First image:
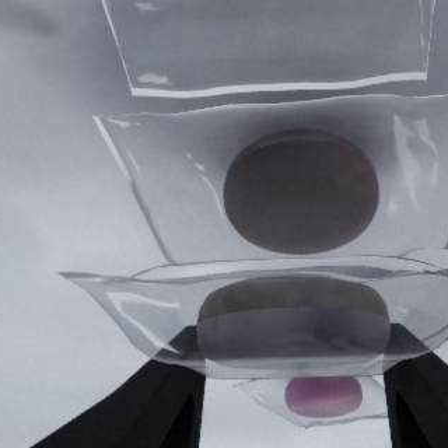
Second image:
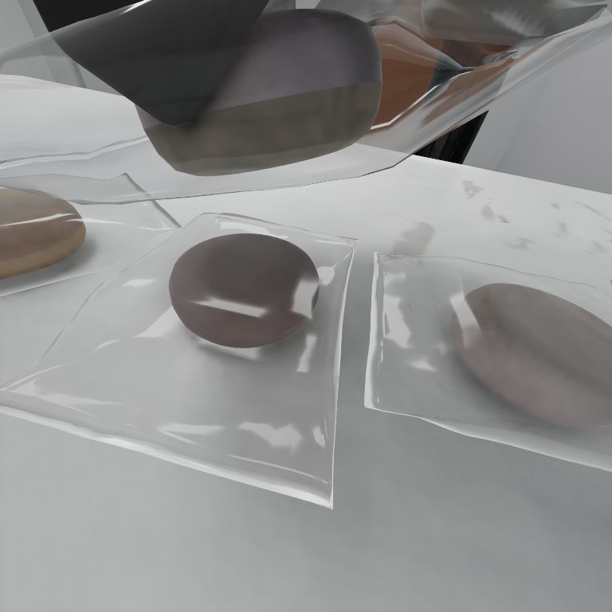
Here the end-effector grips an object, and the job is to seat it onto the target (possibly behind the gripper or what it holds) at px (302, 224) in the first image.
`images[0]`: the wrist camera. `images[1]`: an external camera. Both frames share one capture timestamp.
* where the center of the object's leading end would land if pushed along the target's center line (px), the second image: (272, 255)
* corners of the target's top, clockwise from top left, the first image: (188, 162), (407, 148), (387, 270), (227, 278)
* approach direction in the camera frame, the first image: [-0.02, -0.83, 0.56]
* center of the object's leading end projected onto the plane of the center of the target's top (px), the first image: (290, 210)
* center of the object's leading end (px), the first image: (291, 287)
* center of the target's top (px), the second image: (247, 256)
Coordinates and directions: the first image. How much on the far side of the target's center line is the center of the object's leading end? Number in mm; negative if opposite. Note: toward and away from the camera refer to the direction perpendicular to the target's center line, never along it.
-5.8
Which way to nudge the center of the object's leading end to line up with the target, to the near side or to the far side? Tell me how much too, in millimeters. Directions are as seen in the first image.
far side, 5.8 mm
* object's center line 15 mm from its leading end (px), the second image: (251, 64)
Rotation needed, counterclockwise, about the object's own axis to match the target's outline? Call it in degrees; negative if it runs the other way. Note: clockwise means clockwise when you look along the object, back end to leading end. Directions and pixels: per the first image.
2
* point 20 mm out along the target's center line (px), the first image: (305, 291)
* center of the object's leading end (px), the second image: (273, 165)
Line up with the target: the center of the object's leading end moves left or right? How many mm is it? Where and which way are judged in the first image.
right, 3.1 mm
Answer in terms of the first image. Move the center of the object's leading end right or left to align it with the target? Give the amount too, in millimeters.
right, 3.1 mm
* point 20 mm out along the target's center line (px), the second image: (241, 174)
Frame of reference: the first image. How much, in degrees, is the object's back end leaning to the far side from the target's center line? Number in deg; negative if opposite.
16
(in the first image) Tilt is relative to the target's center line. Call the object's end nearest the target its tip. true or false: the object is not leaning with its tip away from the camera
true
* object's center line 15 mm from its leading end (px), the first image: (293, 354)
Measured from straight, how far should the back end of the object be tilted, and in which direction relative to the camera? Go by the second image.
7°, toward the camera
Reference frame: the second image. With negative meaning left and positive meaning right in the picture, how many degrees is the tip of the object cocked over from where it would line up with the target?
14°
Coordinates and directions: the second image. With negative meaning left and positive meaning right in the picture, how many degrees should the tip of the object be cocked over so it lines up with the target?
-14°
